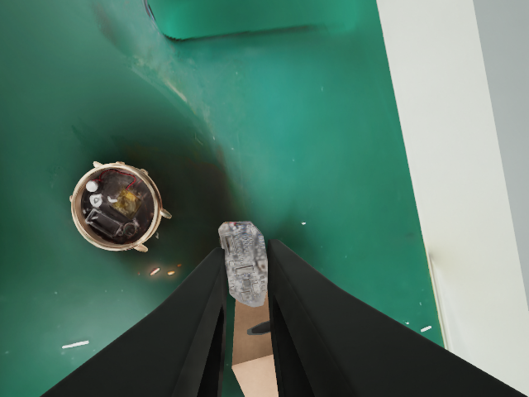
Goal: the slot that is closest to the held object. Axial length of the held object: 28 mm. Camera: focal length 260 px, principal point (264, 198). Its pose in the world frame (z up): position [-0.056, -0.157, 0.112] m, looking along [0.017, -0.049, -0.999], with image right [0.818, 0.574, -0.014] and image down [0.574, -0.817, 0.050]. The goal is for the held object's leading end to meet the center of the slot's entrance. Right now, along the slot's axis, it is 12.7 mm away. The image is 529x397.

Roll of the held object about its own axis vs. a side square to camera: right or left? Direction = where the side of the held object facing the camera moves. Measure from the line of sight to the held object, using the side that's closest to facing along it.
left
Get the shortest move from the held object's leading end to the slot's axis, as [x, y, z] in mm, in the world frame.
[0.4, 2.4, -3.7]
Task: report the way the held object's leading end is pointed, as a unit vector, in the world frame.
[0.68, -0.68, -0.28]
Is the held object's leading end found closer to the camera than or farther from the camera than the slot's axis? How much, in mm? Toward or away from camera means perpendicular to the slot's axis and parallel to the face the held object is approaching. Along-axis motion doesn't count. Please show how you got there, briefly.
Leading end at (256, 306), slot at (272, 325)
Gap along the axis ≈ 12.7 mm
Pushed straight in, it lands at (267, 337)
Its miss has a component of 8.4 px closer to the camera
Scale that way ≈ 2.45 px/mm
Offset = 8.4 / 2.45 = 3.4 mm
Answer: closer, 3.4 mm
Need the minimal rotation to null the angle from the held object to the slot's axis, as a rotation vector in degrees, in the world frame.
[2, -1, 6]
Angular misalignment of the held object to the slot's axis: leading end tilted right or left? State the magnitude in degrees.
left, 6°
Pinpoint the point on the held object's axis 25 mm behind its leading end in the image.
(238, 231)
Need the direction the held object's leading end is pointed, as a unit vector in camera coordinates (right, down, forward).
[0.17, 0.93, 0.33]
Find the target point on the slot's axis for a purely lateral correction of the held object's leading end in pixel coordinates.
(262, 295)
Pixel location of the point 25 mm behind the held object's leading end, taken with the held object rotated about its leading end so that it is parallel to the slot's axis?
(229, 234)
